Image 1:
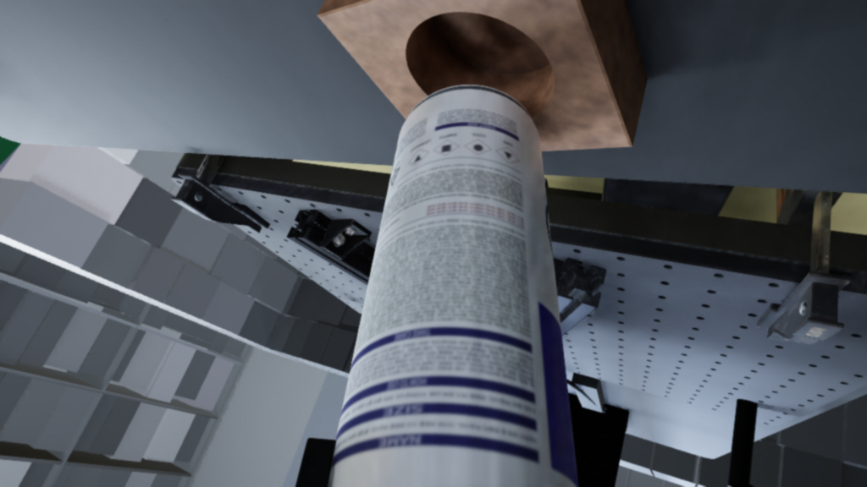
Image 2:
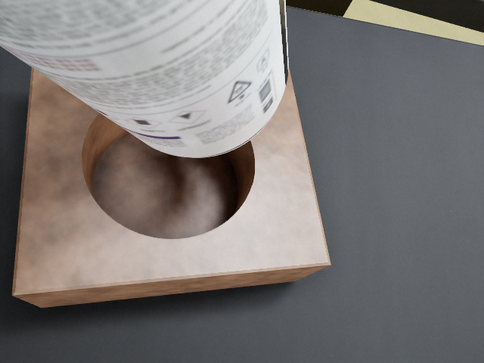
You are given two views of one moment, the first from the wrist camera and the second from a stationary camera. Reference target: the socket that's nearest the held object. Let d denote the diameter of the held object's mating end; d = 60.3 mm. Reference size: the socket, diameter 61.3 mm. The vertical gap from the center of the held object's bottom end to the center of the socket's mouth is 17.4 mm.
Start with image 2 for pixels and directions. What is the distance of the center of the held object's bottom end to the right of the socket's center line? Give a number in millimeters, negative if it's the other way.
5
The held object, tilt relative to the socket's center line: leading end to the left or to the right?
right
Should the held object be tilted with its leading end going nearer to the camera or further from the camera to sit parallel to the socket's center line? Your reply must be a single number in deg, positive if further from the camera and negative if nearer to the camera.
-17
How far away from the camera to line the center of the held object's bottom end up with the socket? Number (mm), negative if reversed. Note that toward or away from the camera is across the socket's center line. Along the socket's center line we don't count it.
-24
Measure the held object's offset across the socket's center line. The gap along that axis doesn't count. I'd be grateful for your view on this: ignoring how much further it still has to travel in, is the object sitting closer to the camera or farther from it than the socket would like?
farther
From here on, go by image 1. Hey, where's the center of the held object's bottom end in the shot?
(468, 144)
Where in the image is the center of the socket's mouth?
(477, 74)
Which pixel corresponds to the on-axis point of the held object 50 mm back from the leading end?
(464, 227)
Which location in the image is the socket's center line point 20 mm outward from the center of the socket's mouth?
(463, 114)
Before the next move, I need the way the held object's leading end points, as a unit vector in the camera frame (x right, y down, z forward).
[0.08, -0.74, 0.67]
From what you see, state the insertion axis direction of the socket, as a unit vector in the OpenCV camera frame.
[0.32, -0.89, 0.34]
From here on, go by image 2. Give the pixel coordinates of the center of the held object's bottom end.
(201, 76)
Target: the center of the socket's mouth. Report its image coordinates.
(172, 155)
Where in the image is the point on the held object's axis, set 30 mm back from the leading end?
(175, 29)
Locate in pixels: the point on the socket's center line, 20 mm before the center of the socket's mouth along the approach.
(177, 127)
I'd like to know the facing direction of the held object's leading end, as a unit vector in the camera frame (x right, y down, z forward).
[0.14, 0.16, 0.98]
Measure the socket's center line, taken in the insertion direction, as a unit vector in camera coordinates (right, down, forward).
[-0.22, 0.39, 0.89]
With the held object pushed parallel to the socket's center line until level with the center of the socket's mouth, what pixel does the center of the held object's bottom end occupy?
(195, 104)
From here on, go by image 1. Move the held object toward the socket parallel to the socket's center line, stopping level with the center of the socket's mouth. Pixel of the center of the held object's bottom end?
(480, 112)
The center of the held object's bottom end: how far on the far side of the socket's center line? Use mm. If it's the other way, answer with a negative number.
23
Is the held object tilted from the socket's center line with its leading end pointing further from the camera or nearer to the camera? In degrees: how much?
further, 24°
